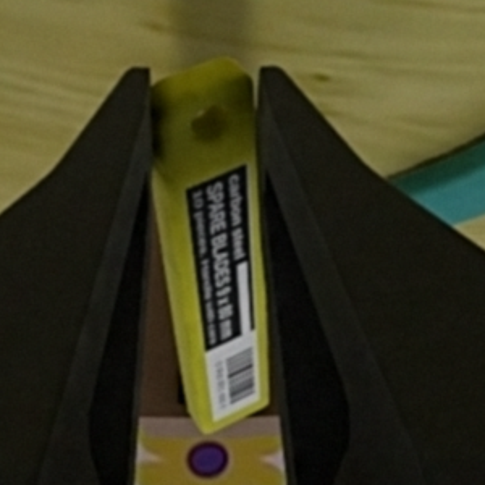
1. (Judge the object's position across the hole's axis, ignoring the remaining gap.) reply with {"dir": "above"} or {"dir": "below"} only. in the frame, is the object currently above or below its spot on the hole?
{"dir": "below"}
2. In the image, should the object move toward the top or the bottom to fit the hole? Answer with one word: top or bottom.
top
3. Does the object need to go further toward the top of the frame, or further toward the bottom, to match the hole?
Further toward the top
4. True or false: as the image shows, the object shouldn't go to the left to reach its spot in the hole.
False
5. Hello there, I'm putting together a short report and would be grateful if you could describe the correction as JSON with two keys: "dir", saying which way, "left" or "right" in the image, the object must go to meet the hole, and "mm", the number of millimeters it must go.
{"dir": "left", "mm": 4}
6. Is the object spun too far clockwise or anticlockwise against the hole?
anticlockwise
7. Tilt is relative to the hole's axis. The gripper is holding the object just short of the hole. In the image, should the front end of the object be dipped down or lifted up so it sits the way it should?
up
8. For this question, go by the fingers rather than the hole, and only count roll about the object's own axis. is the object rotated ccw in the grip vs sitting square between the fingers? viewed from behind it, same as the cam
yes
